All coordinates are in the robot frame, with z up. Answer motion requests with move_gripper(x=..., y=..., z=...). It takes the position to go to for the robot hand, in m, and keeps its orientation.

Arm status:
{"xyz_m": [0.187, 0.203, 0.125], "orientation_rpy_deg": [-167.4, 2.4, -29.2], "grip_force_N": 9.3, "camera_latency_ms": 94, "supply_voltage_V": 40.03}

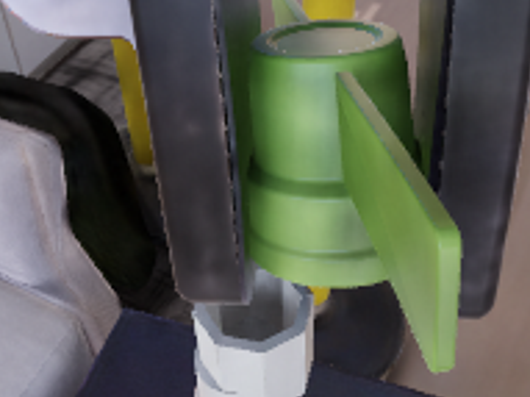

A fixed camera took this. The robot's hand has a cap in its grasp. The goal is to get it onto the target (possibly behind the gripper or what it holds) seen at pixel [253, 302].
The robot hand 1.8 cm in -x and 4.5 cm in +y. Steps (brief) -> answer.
Now at [0.187, 0.203, 0.125]
Move by [-0.018, 0.045, 0.000]
x: 0.187 - 0.018 = 0.169
y: 0.203 + 0.045 = 0.248
z: 0.125 + 0.000 = 0.125
Answer: move_gripper(x=0.169, y=0.248, z=0.125)

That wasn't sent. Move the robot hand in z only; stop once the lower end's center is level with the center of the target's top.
move_gripper(x=0.187, y=0.203, z=0.117)
